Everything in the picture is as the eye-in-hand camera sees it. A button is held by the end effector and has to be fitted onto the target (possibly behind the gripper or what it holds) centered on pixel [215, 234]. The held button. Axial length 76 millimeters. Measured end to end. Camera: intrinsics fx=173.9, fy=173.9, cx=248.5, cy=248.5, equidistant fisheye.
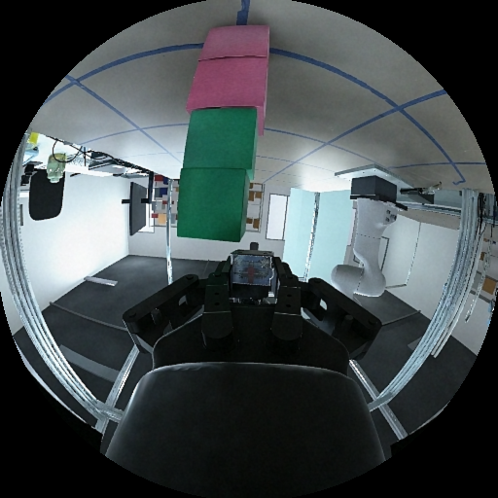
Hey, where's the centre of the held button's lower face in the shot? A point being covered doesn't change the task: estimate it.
x=253, y=252
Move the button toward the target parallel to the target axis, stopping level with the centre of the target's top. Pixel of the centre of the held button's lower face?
x=254, y=237
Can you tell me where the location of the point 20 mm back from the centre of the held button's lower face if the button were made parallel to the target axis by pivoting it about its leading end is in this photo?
x=251, y=274
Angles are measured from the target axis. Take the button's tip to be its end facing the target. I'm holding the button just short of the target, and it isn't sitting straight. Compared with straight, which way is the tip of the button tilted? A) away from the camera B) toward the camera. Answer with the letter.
A
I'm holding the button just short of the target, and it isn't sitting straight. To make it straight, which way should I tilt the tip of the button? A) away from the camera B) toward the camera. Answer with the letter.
B
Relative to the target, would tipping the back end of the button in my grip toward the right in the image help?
No
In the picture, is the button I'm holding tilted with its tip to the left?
Yes
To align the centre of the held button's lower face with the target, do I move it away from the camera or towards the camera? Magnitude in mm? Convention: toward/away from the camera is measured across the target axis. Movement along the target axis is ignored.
Can't tell exactly from this view: probably between 7.0 mm towards and 10.0 mm away. A closer look or another angle would help.
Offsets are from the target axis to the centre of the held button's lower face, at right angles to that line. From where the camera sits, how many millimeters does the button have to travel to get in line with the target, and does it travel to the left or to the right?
33.0 mm, to the left
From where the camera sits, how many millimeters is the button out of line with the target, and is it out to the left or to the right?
33.0 mm, to the right
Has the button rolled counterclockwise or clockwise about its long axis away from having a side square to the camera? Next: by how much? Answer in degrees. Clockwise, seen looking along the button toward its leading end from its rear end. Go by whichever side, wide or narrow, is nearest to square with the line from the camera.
6.9 deg counterclockwise
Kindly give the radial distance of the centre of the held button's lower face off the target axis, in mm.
33.1
